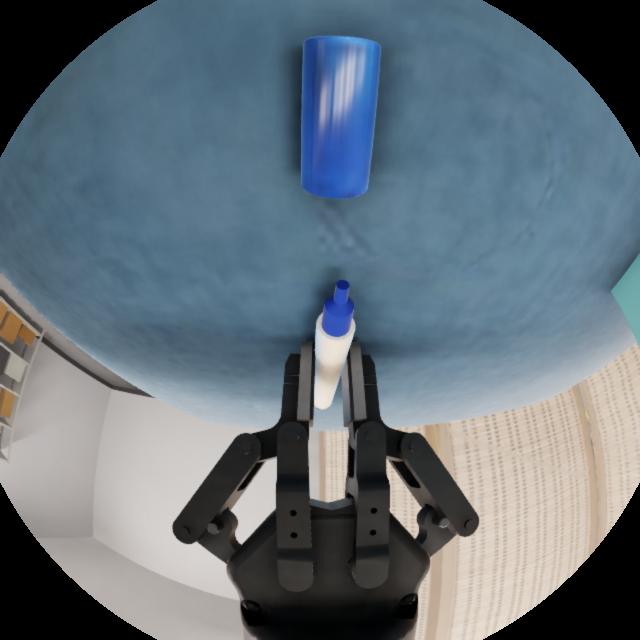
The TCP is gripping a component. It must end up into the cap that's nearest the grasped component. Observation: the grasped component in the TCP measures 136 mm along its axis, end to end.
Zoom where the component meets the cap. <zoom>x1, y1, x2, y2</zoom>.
<zoom>250, 140, 470, 360</zoom>
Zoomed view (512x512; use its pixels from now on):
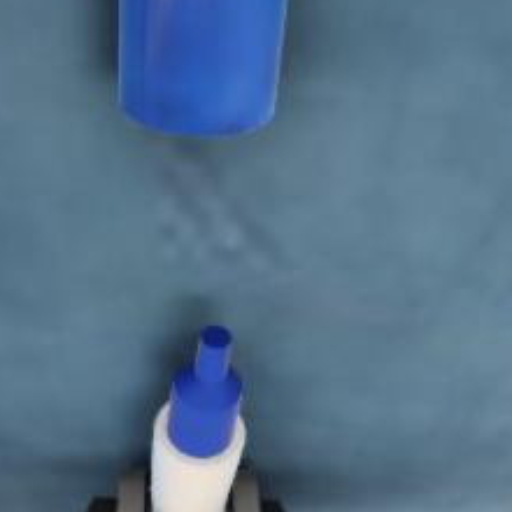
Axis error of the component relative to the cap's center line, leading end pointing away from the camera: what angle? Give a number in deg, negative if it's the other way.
0
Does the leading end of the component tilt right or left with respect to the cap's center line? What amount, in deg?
right, 1°
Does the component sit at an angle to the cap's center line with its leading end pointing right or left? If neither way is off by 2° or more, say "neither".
neither
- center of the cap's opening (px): (196, 102)
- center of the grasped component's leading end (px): (216, 336)
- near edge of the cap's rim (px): (191, 133)
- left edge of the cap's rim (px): (124, 97)
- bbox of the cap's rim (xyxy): [124, 76, 268, 134]
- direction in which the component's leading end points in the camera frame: [0.04, -0.55, -0.83]
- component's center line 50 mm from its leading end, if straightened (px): (192, 504)
